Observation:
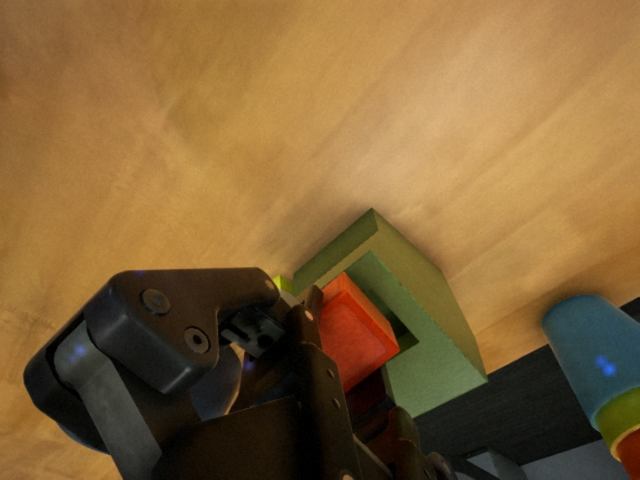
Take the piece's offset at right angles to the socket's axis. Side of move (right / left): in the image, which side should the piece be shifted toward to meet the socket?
Right

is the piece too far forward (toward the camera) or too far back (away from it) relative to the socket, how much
too far forward, 8.2 mm

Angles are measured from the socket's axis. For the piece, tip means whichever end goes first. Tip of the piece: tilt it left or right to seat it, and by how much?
Right by 11.5°

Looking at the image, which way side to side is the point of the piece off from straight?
Left

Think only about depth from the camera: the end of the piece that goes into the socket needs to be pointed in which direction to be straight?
Toward the camera
